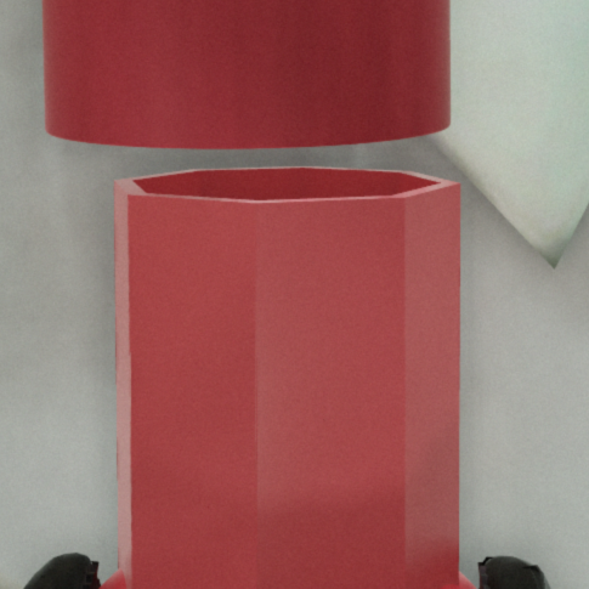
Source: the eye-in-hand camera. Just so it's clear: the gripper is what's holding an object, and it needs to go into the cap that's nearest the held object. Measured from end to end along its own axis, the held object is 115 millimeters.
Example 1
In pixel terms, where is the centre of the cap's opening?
(250, 124)

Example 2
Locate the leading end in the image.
(284, 181)

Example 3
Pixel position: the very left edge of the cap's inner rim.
(60, 127)

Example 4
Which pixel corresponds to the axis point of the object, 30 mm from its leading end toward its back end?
(285, 541)

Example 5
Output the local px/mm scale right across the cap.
11.8

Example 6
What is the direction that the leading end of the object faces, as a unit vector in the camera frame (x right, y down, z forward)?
[0.00, -1.00, -0.05]

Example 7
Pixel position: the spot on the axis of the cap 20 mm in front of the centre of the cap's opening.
(254, 352)

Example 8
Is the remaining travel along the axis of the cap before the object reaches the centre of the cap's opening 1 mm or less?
no

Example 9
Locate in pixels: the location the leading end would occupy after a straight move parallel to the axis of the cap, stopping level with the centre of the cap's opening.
(283, 128)

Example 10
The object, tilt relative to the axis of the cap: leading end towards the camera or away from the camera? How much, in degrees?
away, 3.0°

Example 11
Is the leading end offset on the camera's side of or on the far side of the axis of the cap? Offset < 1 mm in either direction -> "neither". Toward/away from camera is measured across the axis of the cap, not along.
camera's side

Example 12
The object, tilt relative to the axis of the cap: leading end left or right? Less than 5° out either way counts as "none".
none

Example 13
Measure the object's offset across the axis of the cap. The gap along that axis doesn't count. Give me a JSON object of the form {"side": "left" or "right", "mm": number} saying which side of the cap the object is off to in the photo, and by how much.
{"side": "right", "mm": 2.7}

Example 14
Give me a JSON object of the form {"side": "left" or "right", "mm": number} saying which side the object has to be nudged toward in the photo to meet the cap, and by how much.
{"side": "left", "mm": 2.7}

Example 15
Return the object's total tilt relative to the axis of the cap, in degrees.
3.1°
